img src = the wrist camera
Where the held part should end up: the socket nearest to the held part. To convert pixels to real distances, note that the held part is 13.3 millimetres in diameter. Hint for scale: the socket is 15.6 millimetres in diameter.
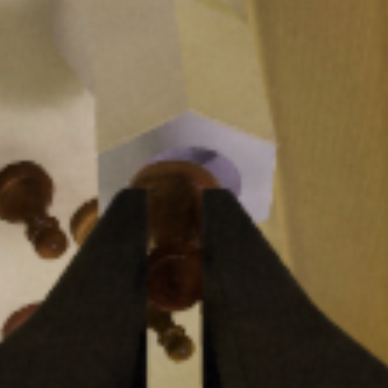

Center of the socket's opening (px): (186, 188)
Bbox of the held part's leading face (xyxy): [121, 157, 225, 243]
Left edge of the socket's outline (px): (130, 194)
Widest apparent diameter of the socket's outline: 111 px
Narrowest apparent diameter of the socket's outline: 78 px
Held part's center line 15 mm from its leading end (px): (173, 271)
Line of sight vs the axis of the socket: 44°
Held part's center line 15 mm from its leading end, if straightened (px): (182, 290)
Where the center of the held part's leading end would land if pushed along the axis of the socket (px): (167, 147)
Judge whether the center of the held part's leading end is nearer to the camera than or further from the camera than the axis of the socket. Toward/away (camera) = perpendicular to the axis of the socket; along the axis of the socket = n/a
Nearer
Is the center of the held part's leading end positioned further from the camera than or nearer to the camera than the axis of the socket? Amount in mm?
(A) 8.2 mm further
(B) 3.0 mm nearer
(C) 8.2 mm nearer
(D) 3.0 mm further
C
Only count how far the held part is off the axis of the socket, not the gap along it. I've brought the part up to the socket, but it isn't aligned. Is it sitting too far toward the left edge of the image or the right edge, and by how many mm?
The left edge, 1.9 mm
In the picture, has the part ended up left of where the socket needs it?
Yes
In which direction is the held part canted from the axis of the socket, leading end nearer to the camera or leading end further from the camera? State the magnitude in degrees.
12° further
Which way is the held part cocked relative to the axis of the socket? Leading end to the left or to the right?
Right
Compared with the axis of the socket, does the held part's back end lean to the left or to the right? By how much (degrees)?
3° left
